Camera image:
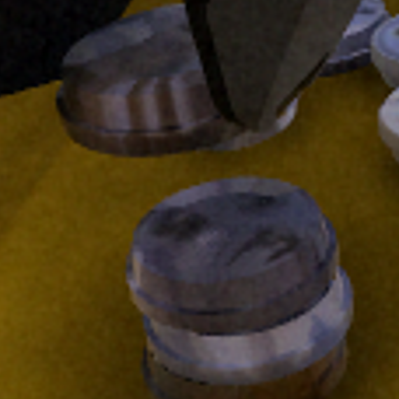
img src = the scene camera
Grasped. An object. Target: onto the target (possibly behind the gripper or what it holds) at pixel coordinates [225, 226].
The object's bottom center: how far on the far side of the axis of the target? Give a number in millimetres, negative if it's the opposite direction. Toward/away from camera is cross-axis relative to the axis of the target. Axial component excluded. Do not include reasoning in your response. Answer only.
-5.0

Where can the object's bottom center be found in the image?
(178, 100)

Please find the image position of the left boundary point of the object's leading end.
(61, 124)

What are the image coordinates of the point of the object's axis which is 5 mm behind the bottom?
(169, 58)

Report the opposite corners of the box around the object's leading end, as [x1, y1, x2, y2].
[62, 47, 296, 160]

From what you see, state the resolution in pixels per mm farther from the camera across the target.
4.4

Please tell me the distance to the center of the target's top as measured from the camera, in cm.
15.6 cm

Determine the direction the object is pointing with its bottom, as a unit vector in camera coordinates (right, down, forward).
[0.18, 0.84, 0.51]

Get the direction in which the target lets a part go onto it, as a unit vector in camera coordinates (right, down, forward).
[0.17, 0.84, 0.52]

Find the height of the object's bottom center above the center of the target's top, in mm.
20.0 mm

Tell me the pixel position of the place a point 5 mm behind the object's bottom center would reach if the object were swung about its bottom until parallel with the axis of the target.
(170, 58)

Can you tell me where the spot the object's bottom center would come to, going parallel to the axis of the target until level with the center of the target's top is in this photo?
(209, 252)
